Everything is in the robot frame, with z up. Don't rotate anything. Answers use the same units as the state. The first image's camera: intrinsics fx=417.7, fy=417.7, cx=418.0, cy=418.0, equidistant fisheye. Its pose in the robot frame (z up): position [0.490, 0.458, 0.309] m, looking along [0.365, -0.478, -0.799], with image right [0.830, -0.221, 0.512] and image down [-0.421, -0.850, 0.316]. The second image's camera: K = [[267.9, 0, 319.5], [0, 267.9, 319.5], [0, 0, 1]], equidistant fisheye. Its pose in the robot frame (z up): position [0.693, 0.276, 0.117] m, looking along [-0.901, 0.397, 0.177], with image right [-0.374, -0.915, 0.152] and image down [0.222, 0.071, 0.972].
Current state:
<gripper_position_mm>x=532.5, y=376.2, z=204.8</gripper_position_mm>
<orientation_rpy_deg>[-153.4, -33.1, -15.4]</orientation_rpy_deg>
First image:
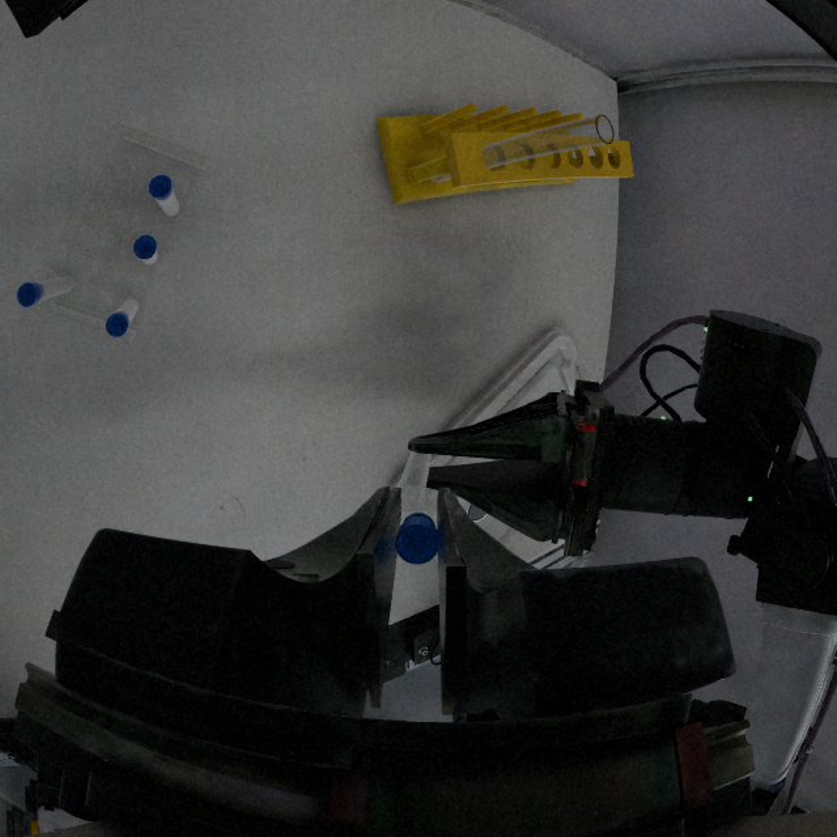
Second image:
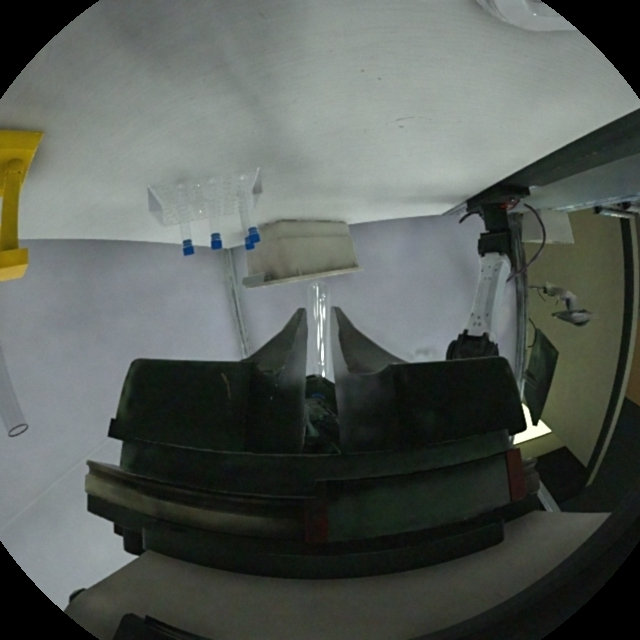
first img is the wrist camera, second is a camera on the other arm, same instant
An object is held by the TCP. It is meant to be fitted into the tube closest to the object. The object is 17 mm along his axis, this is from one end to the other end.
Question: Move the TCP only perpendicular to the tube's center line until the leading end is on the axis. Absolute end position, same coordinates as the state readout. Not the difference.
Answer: x=526.3, y=374.9, z=201.3
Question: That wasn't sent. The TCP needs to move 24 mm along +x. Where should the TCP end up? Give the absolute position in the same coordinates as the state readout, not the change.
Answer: x=556.5, y=376.2, z=204.8
